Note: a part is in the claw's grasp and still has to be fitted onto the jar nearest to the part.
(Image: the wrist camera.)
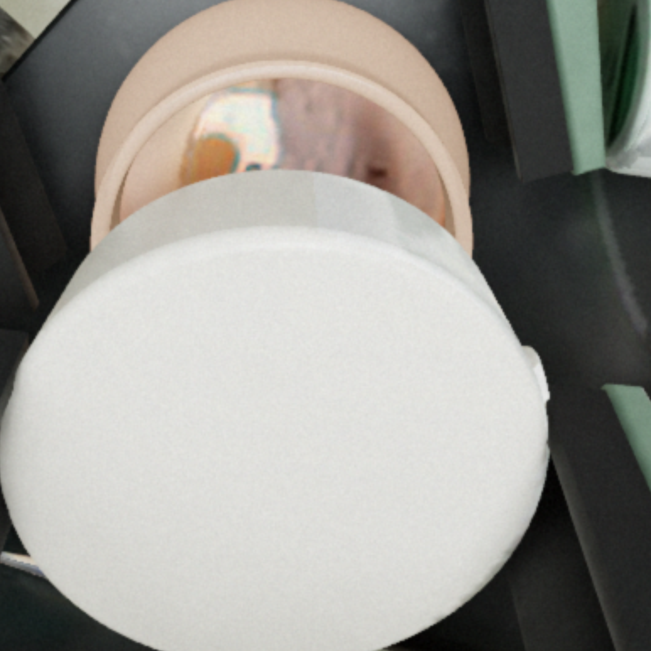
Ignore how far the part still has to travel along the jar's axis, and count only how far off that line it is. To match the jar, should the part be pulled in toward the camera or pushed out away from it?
Pulled in

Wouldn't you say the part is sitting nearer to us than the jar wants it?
No

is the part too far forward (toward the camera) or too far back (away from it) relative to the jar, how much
too far back, 13.9 mm

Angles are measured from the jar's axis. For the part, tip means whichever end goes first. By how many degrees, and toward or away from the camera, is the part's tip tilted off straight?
9 degrees, toward the camera.

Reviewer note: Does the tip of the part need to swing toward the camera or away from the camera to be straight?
The tip needs to swing 9° away from the camera.
